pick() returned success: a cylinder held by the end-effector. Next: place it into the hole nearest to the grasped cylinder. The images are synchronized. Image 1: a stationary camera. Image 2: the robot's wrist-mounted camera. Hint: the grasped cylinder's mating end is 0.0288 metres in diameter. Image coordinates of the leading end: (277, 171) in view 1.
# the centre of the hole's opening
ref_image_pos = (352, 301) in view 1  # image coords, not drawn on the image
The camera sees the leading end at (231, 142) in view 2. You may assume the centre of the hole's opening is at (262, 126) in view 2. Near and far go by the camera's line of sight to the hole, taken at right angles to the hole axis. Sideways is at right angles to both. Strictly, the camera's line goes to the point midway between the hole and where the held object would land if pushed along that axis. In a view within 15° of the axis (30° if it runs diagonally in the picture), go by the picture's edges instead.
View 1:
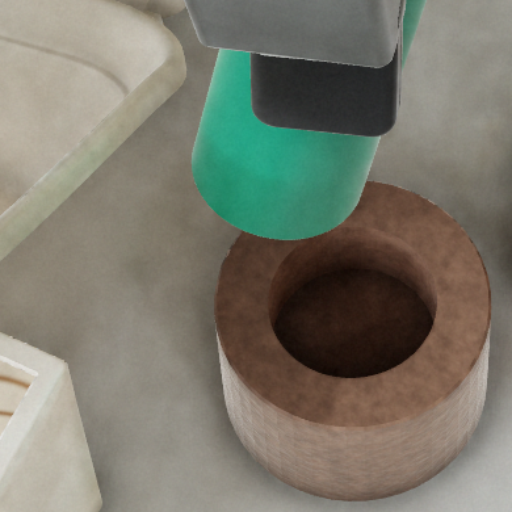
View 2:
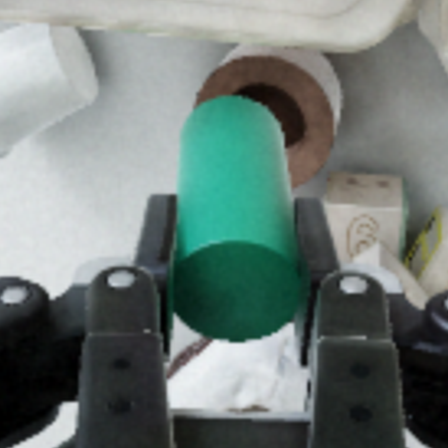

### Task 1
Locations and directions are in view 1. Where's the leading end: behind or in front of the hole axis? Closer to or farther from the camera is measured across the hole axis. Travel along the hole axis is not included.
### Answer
behind
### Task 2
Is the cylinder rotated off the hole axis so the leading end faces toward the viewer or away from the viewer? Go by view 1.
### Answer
toward
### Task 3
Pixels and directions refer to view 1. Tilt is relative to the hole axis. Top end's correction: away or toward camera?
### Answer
toward
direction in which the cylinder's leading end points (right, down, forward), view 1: [-0.19, 0.56, 0.81]
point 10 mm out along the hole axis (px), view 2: (257, 136)
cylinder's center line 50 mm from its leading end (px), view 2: (233, 261)
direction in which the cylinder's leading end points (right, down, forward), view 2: [0.10, -0.60, 0.79]
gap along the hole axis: 48.8 mm
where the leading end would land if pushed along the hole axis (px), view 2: (260, 92)
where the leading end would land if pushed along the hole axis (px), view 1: (286, 297)
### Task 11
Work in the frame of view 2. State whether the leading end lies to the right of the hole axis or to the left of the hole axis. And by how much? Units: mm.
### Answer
left, 5.8 mm
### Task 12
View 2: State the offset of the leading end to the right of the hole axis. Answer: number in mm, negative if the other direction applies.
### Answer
-5.8
